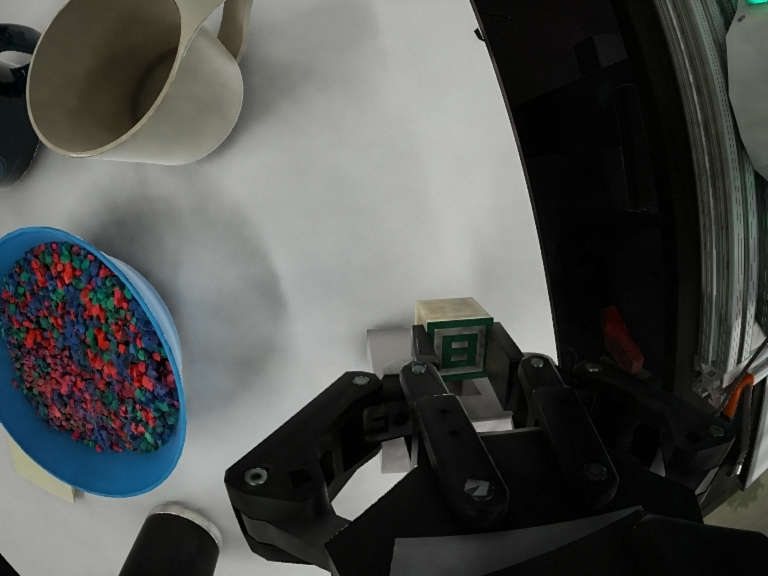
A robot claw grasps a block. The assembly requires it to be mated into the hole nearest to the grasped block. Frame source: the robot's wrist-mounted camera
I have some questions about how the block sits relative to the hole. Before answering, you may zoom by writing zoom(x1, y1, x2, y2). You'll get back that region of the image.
zoom(380, 300, 530, 450)
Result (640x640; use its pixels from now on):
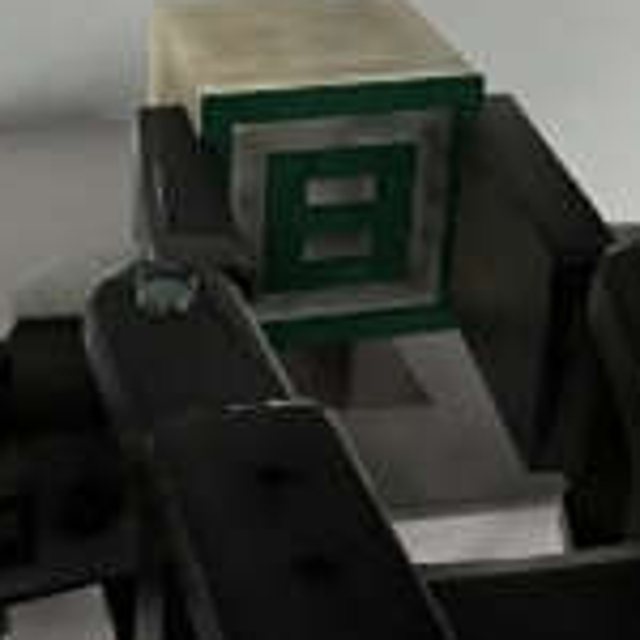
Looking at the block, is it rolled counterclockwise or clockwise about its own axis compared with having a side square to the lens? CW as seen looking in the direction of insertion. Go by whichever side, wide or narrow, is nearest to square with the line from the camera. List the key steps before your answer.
Across its leading end, its midline runs from (170, 291) to (420, 267)
Square to the camera, that would run from (168, 273) to (426, 284)
So it's rolled about 16° counterclockwise
Final answer: counterclockwise
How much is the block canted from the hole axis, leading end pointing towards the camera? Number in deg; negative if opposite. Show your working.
If it were straight, the block would be seen about 65° from end-on
It's seen about 61° from end-on
Its rear end leans 65 - 61 = 4° towards the camera, so its leading end points away from the camera
Final answer: -4
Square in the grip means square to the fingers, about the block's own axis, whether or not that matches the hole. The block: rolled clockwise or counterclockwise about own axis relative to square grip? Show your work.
Across its leading end, its midline runs from (170, 291) to (420, 267)
Square in the fingers, that would run from (168, 284) to (423, 274)
So it's rolled about 6° counterclockwise
Final answer: counterclockwise
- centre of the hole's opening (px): (265, 349)
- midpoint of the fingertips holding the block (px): (323, 189)
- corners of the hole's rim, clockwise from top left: (113, 298), (357, 285), (434, 404), (154, 423)
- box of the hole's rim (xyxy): [113, 285, 434, 423]
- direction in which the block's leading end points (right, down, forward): [0.02, 0.95, 0.30]
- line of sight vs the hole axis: 63°
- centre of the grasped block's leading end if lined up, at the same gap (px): (270, 279)
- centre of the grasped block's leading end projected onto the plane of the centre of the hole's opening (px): (292, 349)
